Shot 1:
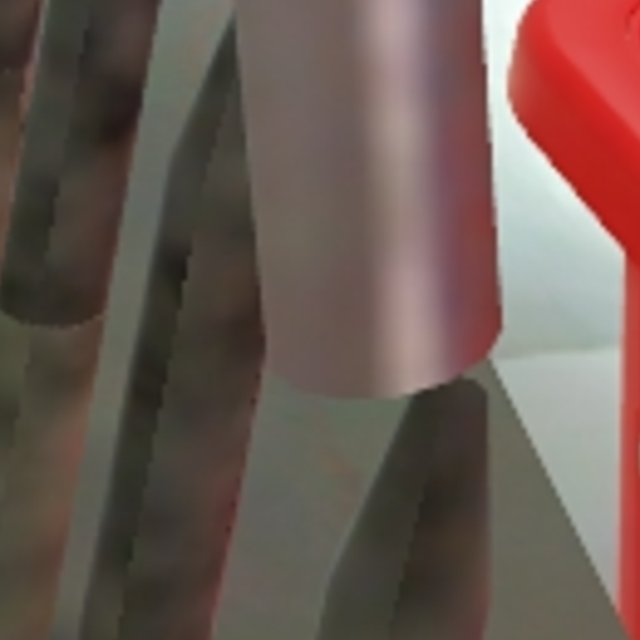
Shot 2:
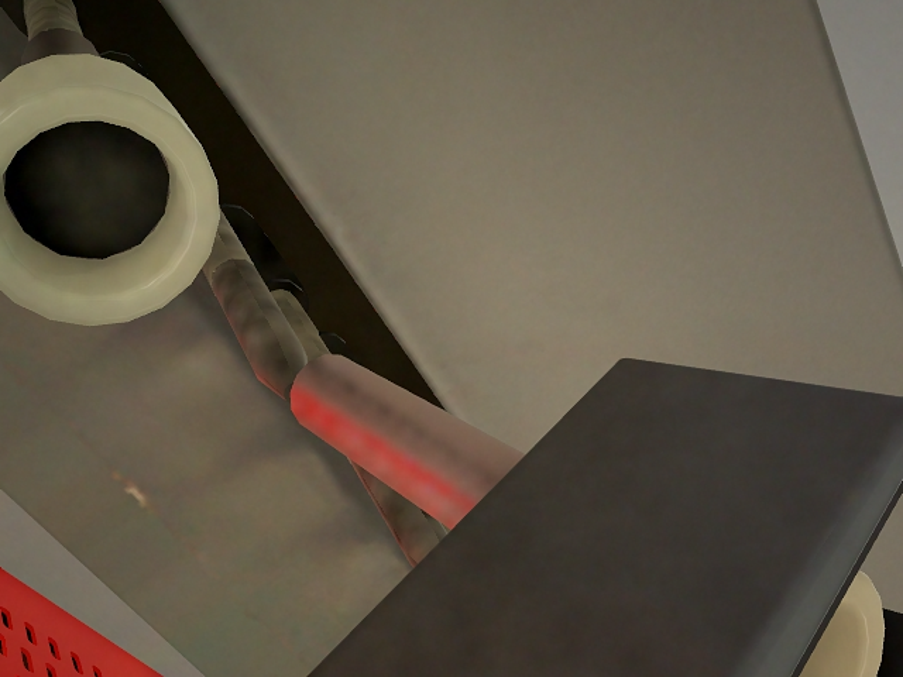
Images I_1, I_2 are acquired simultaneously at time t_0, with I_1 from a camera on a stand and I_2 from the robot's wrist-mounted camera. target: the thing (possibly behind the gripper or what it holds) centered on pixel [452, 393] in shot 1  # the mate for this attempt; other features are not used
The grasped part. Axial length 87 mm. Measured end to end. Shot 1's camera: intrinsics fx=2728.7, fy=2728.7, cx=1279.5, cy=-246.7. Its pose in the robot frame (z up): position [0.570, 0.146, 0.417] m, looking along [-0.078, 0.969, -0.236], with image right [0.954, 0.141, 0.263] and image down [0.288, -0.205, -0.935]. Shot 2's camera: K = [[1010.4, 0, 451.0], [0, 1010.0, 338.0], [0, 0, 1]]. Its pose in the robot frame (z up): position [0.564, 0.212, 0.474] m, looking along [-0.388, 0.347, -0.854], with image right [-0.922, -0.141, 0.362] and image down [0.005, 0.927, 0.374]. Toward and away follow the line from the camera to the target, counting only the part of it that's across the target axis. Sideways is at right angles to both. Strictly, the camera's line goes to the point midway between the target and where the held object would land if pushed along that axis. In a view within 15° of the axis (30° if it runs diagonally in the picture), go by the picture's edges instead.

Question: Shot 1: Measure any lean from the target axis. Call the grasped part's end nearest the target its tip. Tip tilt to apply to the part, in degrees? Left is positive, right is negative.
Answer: +14°
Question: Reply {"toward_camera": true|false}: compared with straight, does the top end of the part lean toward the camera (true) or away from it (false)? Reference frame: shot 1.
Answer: {"toward_camera": true}
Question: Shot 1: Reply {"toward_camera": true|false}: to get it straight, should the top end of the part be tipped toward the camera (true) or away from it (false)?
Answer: {"toward_camera": false}
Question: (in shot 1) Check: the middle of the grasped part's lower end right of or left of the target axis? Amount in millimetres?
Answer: Left, 4 mm
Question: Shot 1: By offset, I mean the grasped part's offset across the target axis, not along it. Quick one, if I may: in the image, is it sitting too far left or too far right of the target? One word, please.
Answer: left
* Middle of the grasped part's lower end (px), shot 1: (385, 336)
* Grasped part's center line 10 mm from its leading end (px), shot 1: (372, 171)
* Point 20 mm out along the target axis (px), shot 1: (525, 58)
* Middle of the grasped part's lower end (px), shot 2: (326, 392)
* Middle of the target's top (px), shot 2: (296, 393)
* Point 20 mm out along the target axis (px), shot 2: (331, 455)
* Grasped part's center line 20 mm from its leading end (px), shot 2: (394, 434)
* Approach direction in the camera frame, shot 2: [-0.36, -0.37, 0.85]
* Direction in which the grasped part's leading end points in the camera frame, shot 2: [-0.56, -0.24, 0.80]
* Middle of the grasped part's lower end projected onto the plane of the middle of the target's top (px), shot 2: (322, 385)
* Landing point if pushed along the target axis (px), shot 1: (375, 381)
